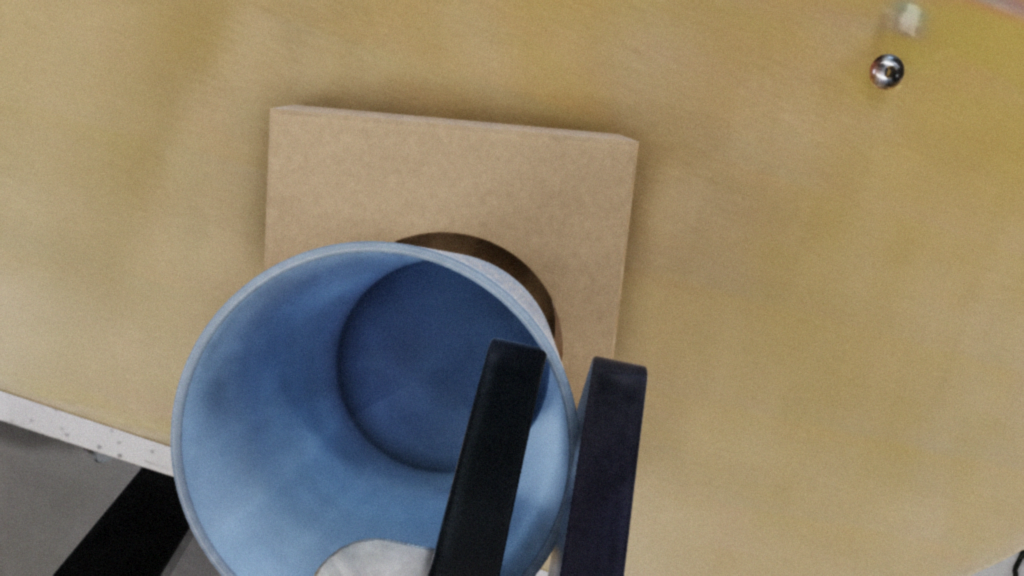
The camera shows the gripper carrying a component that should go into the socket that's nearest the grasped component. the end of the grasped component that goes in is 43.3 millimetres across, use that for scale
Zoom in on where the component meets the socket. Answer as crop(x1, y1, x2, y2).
crop(290, 76, 790, 576)
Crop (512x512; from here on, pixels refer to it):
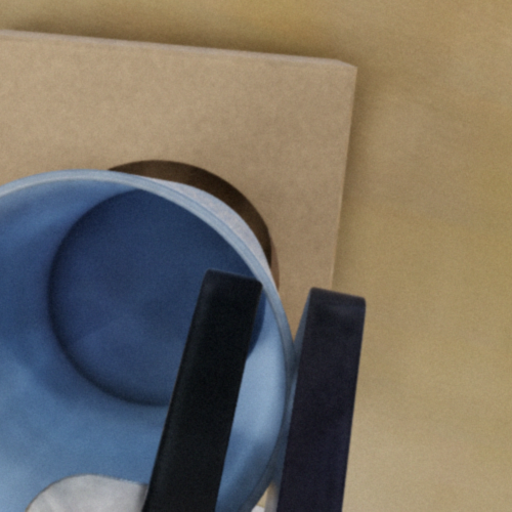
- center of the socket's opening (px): (157, 281)
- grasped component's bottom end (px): (157, 295)
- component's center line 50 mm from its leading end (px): (107, 353)
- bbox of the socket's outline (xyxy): [33, 160, 278, 395]
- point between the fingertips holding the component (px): (277, 310)
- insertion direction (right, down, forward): [-0.05, -0.21, 0.98]
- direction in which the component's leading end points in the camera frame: [0.06, -0.07, 1.00]
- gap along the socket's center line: 8.9 mm
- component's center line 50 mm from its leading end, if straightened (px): (148, 407)
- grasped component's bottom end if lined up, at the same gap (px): (155, 294)
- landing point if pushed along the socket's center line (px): (158, 281)
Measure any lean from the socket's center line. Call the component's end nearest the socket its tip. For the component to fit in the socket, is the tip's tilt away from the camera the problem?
Yes
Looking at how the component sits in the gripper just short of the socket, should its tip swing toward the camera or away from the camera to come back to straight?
Its tip should swing 8° toward the camera.
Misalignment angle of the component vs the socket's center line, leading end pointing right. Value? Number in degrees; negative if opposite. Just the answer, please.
7
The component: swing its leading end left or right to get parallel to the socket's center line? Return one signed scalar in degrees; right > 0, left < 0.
-7
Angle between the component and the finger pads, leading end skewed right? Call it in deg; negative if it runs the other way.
1
